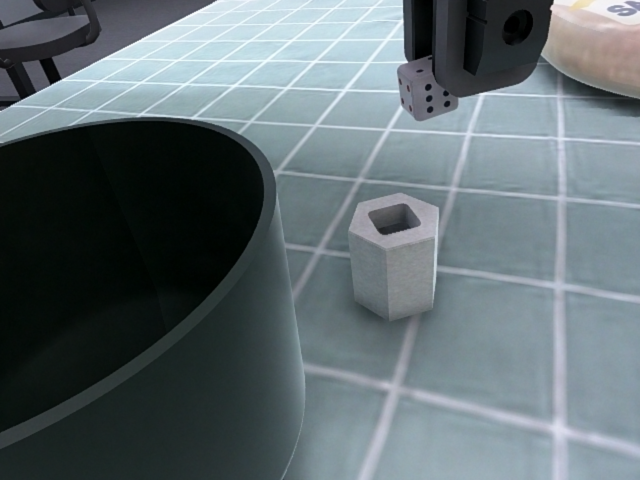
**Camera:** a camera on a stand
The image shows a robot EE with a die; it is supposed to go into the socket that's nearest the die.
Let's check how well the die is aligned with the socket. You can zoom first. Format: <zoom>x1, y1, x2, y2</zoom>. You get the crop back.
<zoom>300, 30, 570, 300</zoom>
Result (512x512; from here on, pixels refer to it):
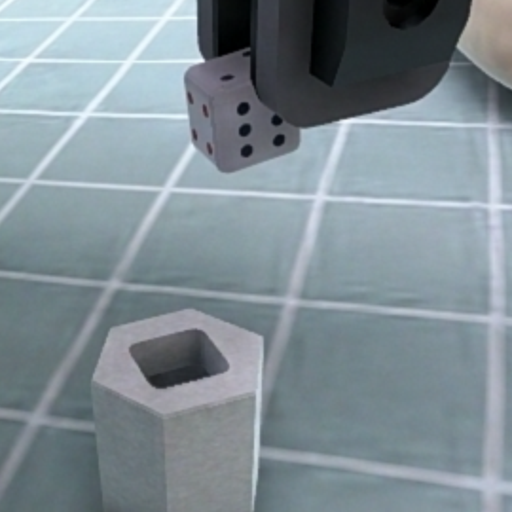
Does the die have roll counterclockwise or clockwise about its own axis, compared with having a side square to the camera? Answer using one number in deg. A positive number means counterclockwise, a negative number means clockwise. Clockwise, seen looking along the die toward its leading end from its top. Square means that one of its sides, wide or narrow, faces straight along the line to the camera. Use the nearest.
22
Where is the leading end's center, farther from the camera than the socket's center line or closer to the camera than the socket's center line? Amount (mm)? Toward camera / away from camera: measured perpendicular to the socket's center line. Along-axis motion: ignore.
Farther, 7 mm
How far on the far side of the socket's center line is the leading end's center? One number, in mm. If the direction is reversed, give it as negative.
7
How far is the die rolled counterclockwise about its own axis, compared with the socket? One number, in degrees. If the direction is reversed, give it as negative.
-1
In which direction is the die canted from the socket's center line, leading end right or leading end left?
Right
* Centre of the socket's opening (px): (178, 357)
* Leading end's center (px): (245, 150)
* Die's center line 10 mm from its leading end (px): (239, 76)
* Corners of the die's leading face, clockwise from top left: (188, 148), (267, 122), (306, 153), (222, 181)
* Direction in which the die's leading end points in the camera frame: [0.22, 0.75, 0.62]
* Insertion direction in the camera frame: [0.12, 0.78, 0.61]
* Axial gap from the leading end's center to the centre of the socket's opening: 28 mm
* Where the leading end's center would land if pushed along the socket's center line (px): (241, 330)
